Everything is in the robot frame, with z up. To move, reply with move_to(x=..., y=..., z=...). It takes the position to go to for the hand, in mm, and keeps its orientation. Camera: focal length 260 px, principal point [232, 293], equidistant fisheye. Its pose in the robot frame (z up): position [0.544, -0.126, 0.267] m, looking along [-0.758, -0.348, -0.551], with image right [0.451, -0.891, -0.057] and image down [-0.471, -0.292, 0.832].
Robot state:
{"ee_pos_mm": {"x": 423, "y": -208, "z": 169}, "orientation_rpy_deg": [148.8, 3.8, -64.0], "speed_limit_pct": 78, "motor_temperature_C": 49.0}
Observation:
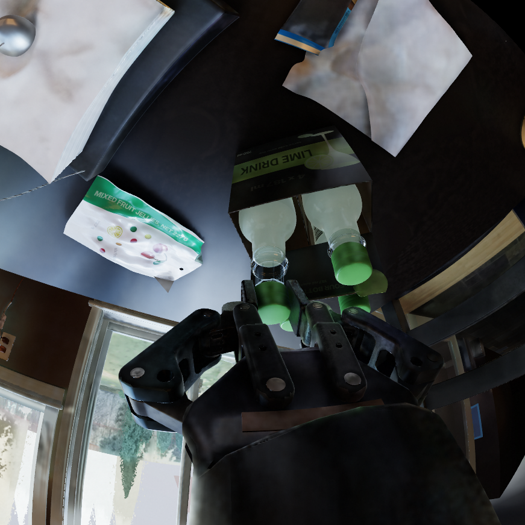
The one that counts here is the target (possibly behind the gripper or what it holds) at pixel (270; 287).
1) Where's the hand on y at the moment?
-208 mm

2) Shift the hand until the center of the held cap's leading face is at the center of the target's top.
move_to(x=423, y=-208, z=165)
